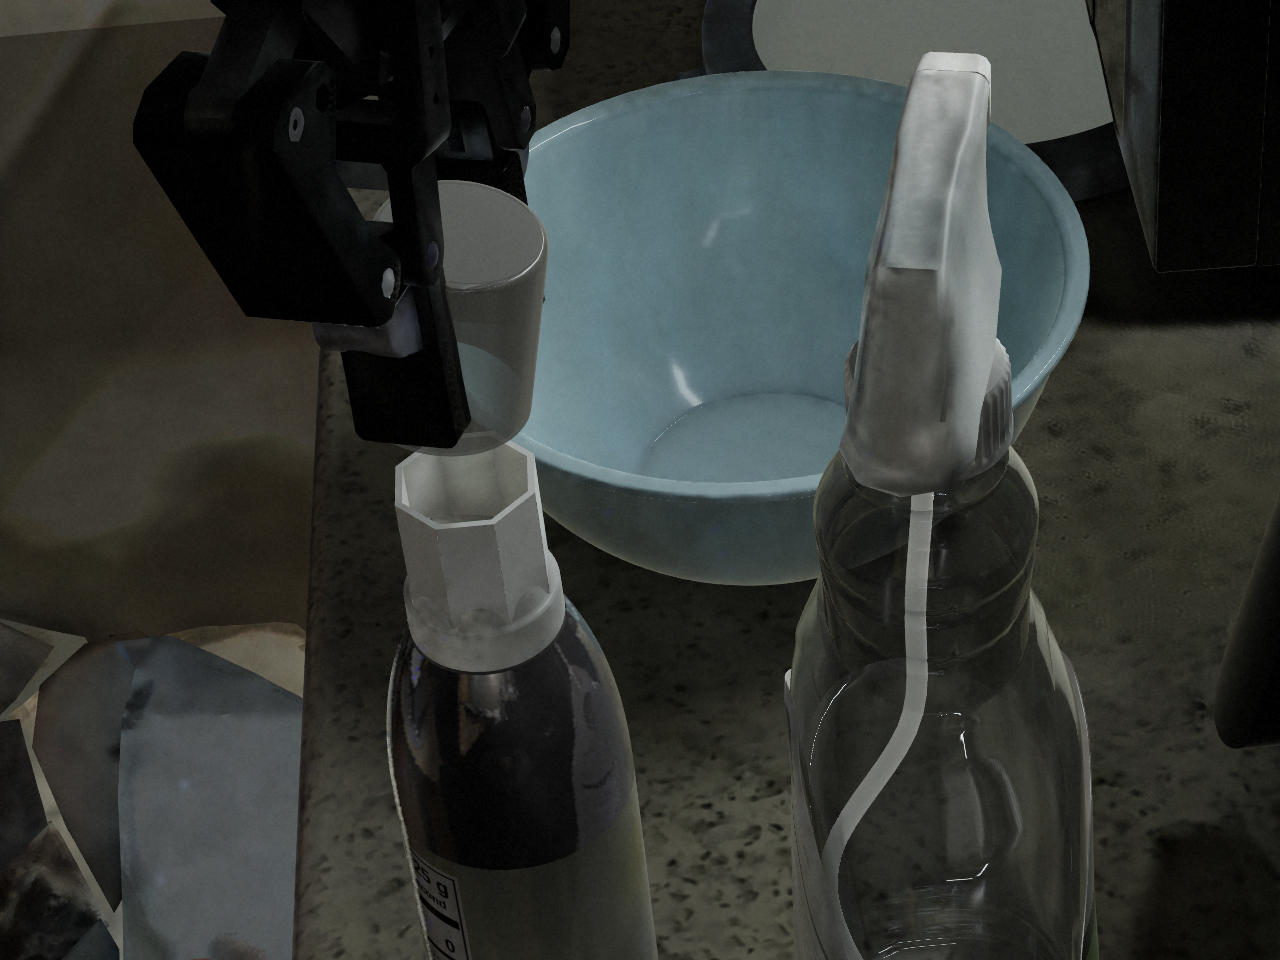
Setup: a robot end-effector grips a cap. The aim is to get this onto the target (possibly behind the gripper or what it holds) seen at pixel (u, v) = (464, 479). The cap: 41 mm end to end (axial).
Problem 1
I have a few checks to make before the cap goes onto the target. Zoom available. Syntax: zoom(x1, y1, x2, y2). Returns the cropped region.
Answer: zoom(240, 140, 710, 610)
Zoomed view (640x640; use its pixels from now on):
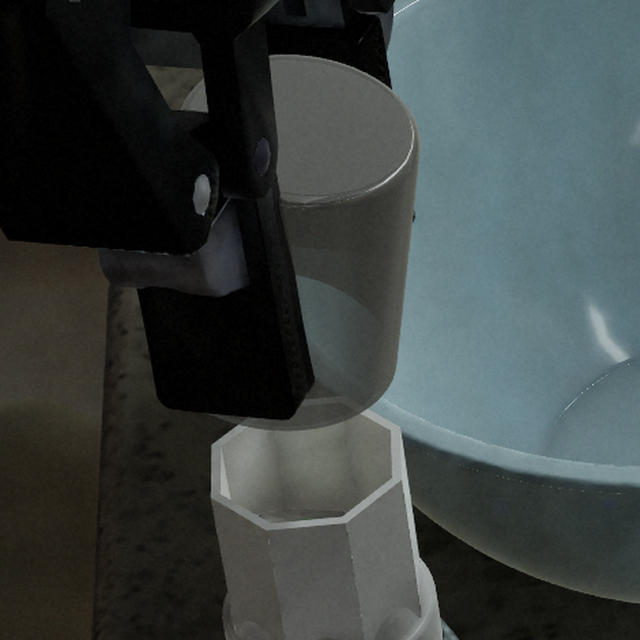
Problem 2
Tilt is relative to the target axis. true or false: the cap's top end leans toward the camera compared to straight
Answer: true
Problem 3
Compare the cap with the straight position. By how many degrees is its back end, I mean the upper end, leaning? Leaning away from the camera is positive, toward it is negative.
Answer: -2°
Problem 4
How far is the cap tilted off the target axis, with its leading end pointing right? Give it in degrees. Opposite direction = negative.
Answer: -12
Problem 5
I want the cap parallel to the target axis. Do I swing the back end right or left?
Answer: left
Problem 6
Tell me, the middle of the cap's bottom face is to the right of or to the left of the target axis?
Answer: left
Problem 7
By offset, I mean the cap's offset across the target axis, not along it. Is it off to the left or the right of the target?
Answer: left
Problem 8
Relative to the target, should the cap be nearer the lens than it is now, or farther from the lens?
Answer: Nearer
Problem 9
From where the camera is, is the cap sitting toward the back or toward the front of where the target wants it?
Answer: back
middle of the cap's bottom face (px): (273, 347)
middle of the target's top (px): (305, 462)
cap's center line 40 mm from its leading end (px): (300, 129)
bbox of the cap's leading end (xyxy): [150, 267, 396, 431]
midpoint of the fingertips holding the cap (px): (293, 322)
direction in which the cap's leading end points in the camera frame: [-0.13, 0.74, 0.66]
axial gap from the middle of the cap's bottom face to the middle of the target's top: 20.8 mm
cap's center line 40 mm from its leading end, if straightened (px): (237, 128)
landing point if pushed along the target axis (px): (291, 454)
